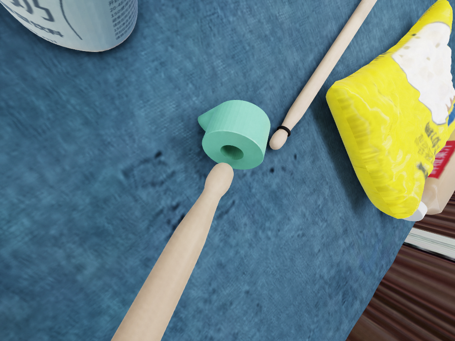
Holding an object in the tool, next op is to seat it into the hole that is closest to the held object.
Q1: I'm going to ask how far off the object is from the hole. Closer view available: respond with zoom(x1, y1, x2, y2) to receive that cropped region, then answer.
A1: zoom(160, 120, 290, 250)
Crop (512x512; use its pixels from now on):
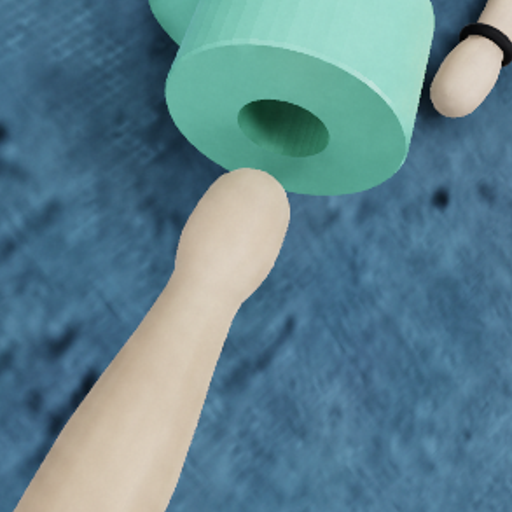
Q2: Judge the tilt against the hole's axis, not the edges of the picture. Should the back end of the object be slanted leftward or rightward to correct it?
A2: It should be slanted rightward.
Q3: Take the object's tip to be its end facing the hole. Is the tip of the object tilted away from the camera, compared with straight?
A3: Yes
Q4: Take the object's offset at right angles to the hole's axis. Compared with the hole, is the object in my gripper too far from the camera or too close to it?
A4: It's too far from the camera.
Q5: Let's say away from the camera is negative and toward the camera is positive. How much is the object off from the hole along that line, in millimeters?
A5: -1.6 mm
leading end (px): [262, 180]
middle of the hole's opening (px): [283, 129]
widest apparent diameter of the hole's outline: 95 px
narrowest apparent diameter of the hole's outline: 52 px
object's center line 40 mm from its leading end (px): [133, 431]
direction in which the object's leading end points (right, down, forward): [0.37, -0.73, 0.58]
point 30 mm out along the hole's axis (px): [224, 314]
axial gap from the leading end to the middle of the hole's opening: 8.5 mm
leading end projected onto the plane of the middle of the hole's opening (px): [277, 133]
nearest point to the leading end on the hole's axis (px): [268, 176]
